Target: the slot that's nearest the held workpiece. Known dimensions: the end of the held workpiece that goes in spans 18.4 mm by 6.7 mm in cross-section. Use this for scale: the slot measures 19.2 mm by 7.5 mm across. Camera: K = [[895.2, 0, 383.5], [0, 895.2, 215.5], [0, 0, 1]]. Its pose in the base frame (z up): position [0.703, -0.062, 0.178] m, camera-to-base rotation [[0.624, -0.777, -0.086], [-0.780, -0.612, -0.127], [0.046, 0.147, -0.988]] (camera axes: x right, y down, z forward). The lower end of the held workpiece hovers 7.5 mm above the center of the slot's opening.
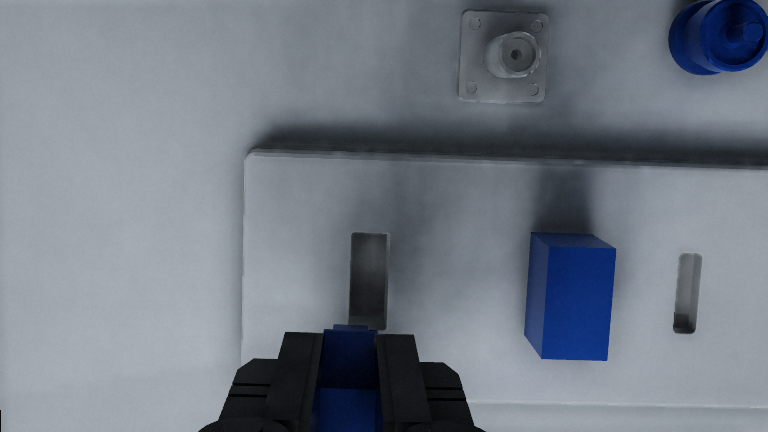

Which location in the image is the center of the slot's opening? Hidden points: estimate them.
(368, 281)
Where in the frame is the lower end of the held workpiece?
(348, 371)
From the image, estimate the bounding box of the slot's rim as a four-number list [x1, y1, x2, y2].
[349, 233, 388, 329]
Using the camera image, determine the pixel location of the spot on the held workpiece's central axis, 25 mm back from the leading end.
(347, 416)
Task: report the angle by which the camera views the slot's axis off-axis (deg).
13°
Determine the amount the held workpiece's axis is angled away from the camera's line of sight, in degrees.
17°
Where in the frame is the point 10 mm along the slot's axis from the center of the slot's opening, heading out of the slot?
(370, 293)
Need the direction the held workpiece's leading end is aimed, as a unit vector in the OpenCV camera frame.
[-0.03, -0.12, 0.99]
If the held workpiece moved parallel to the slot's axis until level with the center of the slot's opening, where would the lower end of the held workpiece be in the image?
(348, 359)
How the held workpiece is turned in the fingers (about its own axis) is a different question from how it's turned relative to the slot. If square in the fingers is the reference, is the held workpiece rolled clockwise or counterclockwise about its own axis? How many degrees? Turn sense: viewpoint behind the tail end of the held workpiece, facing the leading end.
Clockwise, 1°
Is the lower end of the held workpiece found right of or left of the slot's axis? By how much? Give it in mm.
Left, 5.0 mm
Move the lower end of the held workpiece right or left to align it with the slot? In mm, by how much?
Right, 5.0 mm
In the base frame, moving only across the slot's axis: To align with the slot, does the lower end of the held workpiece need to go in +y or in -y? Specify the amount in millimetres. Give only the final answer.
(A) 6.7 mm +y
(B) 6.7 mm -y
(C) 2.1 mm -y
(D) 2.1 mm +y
A
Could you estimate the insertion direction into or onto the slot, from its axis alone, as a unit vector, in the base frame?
[0.00, 0.00, -1.00]
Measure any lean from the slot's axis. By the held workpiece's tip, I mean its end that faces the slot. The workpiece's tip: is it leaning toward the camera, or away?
away
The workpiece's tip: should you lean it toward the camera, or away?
toward
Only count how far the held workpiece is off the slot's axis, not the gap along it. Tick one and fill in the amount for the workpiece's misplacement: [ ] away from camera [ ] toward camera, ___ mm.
Away from camera, 15.6 mm
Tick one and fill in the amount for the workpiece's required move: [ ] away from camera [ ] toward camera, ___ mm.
Toward camera, 15.6 mm
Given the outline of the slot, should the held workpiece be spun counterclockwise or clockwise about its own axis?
Counterclockwise
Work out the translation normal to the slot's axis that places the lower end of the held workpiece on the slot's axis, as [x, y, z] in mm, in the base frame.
[15.0, 6.7, 0.0]
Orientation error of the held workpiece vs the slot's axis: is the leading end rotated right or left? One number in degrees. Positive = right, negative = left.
+1
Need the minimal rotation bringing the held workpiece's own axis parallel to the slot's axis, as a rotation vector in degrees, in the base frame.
[2, -1, 0]
